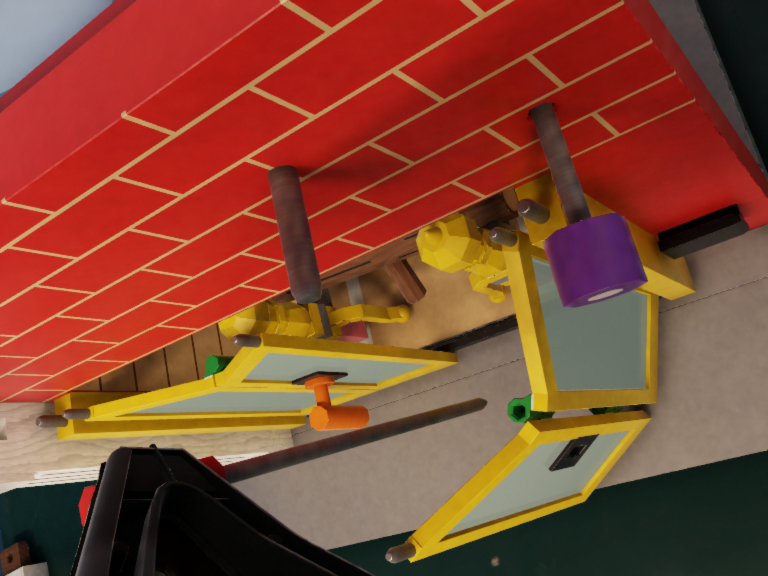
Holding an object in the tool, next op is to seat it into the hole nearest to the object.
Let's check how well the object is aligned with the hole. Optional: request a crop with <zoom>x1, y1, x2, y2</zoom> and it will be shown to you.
<zoom>410, 290, 580, 460</zoom>
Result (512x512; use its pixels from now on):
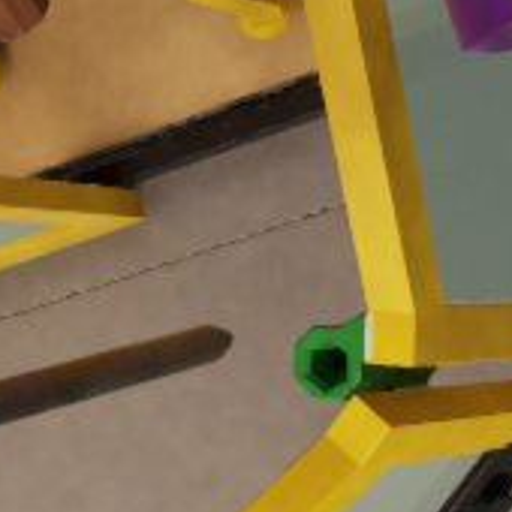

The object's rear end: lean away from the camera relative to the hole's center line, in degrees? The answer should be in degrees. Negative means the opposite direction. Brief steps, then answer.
If it were straight, the object would be seen about 27° from end-on
It's seen about 31° from end-on
Its rear end leans 31 - 27 = 4° further from the camera, so its leading end points nearer to the camera
Answer: 4

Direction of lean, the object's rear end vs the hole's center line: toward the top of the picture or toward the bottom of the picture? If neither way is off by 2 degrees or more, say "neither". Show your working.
Leading end at (227, 338)
30 mm back along its center line: (72, 381)
If it were straight, that would be at (84, 340)
The difference has a component of 41.4 px toward the bottom of the picture
At about 10.62 px/mm, that's 41.4 / 10.62 = 3.9 mm
Its rear end leans asin(3.9 / 30) = 7° that way, so its leading end points toward the top of the picture
Answer: down

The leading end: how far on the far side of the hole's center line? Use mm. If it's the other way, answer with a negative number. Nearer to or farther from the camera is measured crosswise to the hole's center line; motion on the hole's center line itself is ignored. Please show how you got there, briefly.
Leading end at (227, 338), hole at (326, 363)
Gap along the axis ≈ 33.7 mm
Pushed straight in, it lands at (357, 336)
Its miss has a component of 32.8 px nearer to the camera
Scale that way ≈ 7.86 px/mm
Offset = 32.8 / 7.86 = 4.2 mm
Answer: -4.2

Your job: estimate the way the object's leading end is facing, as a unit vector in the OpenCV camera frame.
[0.60, -0.02, 0.80]

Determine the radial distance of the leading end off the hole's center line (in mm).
5.1
